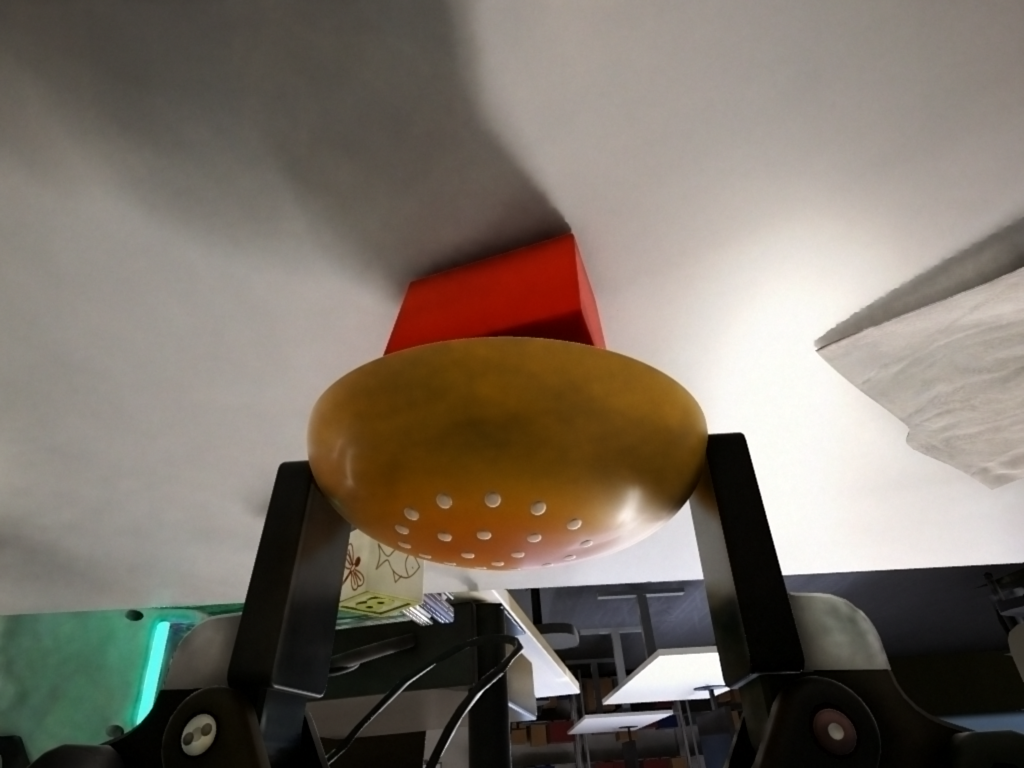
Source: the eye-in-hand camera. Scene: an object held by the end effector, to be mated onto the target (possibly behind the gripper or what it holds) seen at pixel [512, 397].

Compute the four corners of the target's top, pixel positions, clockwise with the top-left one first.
(376, 365), (583, 309), (624, 424), (463, 459)

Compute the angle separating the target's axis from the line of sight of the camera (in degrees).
56 deg

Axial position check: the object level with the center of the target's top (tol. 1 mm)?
No

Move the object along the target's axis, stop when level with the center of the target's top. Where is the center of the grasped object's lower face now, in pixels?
(504, 396)

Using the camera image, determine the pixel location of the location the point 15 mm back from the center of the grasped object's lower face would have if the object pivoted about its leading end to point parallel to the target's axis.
(511, 526)

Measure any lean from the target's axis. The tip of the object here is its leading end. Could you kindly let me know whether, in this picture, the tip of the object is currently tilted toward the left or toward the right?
The tip is tilted toward the right.

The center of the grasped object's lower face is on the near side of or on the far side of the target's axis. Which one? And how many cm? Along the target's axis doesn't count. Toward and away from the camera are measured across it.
Near side, 0.06 cm

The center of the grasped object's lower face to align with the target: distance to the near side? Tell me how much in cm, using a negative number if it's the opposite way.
-0.06

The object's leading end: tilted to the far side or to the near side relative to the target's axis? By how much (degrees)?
Near side, 3 deg

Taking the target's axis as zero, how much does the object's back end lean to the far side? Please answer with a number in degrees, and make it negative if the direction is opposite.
3

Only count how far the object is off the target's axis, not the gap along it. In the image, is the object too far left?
Yes

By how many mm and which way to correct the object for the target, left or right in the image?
1.6 mm right
